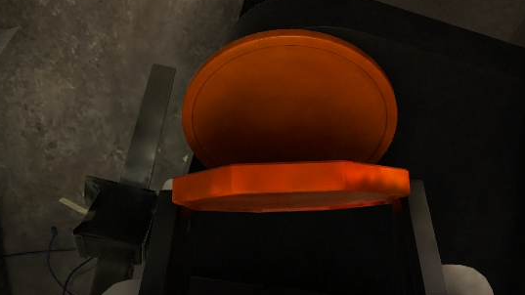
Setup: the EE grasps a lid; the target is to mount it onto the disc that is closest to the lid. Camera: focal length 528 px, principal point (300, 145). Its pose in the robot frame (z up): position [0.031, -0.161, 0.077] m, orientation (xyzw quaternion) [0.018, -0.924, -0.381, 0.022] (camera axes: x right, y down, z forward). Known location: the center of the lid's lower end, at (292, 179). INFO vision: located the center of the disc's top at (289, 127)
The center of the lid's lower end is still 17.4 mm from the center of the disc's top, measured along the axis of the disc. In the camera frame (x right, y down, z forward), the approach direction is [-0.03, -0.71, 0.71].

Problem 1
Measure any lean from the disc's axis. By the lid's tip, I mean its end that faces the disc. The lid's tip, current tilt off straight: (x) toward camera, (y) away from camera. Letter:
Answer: x
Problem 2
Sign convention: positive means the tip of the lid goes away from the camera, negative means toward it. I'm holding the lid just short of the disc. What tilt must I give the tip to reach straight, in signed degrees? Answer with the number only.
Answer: 34
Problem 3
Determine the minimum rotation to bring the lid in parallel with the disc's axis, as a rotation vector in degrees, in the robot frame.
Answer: [34, 2, 0]
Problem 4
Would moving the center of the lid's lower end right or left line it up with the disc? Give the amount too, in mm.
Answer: 0 mm
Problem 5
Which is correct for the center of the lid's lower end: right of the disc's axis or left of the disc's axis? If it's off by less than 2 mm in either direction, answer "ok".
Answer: ok
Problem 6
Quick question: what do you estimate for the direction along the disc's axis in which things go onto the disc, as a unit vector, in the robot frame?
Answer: [0.00, 0.00, -1.00]
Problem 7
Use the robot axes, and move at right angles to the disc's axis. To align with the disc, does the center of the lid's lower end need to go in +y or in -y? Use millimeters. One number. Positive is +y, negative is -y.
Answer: -4
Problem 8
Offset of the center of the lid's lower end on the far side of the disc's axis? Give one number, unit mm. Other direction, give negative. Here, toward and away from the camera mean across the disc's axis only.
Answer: 4
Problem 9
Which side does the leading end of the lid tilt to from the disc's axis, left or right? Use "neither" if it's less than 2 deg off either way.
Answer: neither
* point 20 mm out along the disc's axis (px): (290, 176)
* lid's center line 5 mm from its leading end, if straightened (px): (292, 192)
